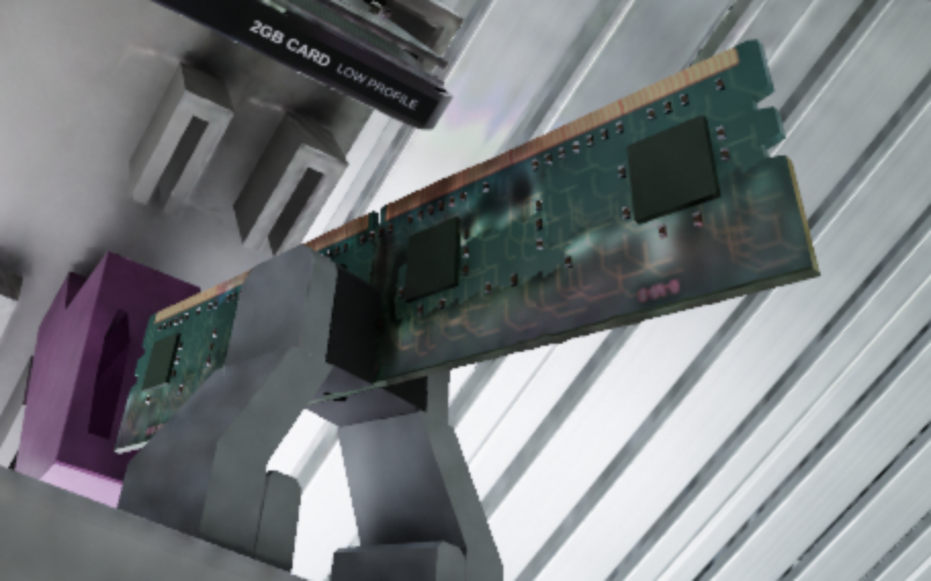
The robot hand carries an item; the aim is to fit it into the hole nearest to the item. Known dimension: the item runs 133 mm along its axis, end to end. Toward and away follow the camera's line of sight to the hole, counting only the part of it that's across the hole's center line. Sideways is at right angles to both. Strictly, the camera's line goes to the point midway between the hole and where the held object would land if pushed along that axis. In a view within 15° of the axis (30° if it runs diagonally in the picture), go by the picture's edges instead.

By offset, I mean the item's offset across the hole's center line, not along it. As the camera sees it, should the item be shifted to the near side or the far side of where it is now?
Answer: the far side
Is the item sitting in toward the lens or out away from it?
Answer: in
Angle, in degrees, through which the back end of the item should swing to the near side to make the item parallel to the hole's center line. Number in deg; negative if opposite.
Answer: -6
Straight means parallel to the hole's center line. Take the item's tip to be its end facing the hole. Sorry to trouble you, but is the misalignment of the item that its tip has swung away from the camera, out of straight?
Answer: Yes
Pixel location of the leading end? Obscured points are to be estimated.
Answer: (135, 381)
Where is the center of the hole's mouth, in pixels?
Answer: (111, 369)
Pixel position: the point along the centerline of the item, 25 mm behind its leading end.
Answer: (200, 357)
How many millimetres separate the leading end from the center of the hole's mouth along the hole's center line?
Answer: 17.1 mm
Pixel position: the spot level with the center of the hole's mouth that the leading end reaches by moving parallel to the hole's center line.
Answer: (105, 413)
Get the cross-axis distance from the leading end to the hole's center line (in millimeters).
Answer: 11.3 mm
